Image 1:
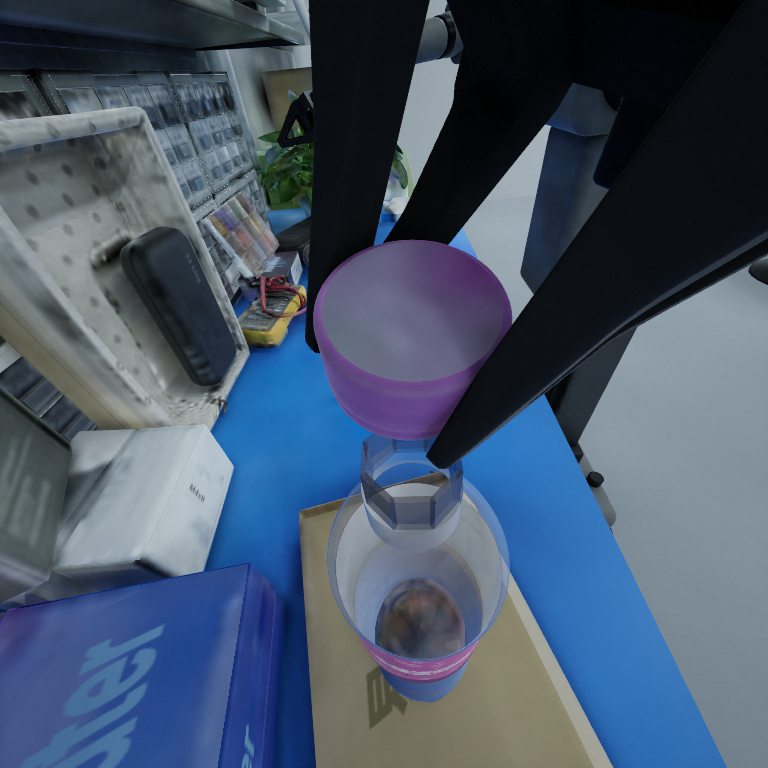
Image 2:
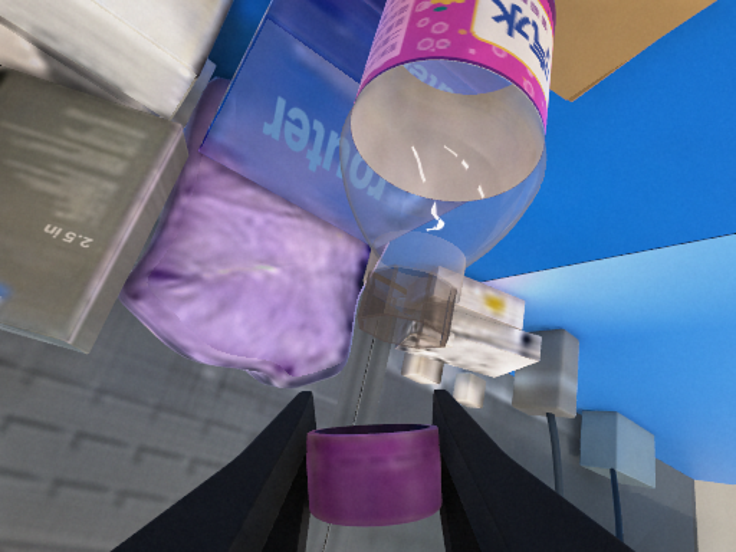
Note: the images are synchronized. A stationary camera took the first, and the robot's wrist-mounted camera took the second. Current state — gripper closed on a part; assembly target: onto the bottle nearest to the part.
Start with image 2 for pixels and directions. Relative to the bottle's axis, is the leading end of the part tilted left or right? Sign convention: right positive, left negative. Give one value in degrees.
-15
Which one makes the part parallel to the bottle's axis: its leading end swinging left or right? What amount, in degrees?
Right, 15°
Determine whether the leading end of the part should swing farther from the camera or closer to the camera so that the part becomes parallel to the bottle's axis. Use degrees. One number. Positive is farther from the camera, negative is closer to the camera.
+11
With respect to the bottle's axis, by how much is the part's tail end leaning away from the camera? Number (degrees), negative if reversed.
+11
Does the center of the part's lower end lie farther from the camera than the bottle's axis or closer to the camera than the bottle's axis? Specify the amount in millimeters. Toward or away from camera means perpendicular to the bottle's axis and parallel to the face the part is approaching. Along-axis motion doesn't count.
Closer, 2.6 mm
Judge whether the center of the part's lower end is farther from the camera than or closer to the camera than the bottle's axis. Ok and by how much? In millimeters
Closer, 2.6 mm
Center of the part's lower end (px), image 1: (408, 364)
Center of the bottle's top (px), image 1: (410, 455)
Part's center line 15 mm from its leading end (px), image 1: (411, 312)
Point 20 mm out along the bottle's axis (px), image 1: (407, 395)
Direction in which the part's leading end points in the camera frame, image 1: [0.04, 0.47, 0.88]
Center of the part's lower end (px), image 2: (372, 428)
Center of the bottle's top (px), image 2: (402, 332)
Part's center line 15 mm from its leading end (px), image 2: (375, 499)
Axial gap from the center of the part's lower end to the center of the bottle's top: 24.8 mm
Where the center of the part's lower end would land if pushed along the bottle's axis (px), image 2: (394, 327)
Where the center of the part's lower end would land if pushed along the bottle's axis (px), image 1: (411, 444)
